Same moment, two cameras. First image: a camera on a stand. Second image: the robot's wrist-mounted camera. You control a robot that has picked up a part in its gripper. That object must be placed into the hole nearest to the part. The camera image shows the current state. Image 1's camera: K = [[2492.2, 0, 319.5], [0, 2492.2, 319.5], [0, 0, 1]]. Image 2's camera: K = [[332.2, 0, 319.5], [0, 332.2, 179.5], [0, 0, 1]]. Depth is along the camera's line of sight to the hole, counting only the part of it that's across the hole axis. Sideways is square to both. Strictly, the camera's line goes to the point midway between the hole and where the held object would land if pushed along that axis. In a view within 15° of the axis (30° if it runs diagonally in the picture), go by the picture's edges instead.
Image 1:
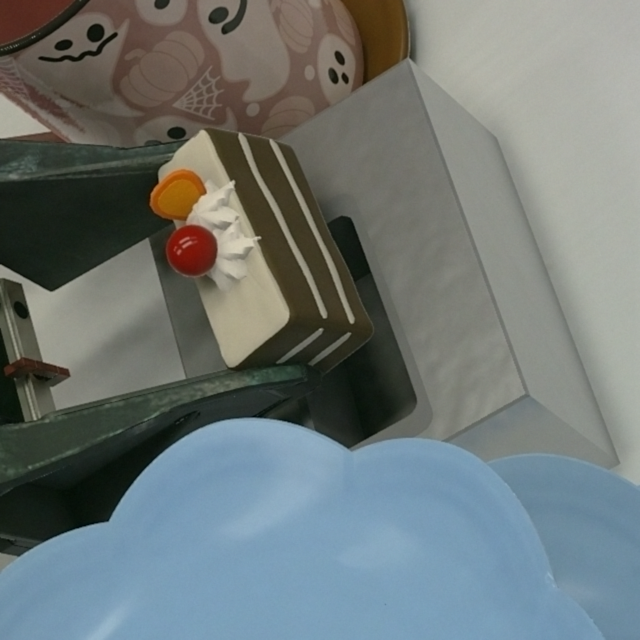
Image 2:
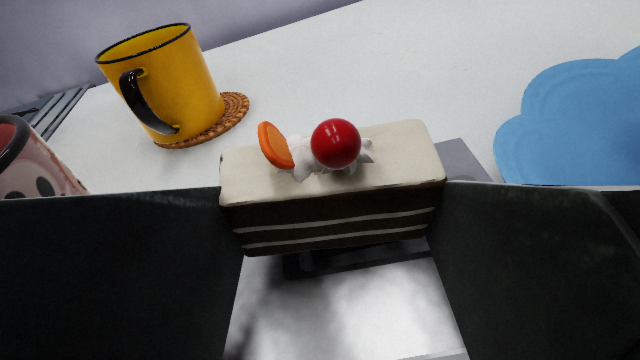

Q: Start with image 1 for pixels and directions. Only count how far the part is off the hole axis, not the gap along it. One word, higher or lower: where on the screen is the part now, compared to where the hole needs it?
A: higher

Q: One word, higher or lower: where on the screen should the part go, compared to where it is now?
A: lower

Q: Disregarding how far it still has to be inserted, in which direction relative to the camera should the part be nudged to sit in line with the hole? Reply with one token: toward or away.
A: toward

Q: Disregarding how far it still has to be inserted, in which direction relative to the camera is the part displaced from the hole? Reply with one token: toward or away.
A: away

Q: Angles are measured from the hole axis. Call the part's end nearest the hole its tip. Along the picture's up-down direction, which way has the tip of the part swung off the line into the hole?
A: Upward

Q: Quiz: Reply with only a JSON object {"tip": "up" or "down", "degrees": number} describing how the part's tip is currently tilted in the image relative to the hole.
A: {"tip": "up", "degrees": 17}

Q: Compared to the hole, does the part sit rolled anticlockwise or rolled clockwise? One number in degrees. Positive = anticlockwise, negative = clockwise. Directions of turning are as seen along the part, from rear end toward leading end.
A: 0
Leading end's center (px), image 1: (306, 262)
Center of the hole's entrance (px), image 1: (339, 333)
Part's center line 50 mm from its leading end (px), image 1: (176, 235)
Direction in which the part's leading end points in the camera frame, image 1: [0.66, 0.12, 0.74]
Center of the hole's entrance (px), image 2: (384, 226)
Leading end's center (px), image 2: (330, 219)
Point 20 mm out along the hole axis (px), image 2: (378, 188)
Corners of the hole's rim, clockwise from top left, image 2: (298, 216), (458, 181), (493, 238), (299, 277)
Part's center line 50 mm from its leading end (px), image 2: (325, 123)
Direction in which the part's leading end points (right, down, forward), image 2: [0.05, 0.59, 0.80]
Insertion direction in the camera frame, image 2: [0.23, 0.74, 0.63]
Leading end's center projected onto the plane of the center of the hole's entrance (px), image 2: (335, 234)
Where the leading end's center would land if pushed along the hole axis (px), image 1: (323, 275)

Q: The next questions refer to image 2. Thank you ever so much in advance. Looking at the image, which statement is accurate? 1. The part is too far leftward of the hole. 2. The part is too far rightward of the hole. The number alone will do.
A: 1

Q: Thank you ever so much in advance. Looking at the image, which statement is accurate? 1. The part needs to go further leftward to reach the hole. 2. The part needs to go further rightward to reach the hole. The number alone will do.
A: 2

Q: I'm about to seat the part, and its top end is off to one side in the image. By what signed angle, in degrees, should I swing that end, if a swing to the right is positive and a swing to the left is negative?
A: -9°

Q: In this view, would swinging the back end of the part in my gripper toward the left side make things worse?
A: No
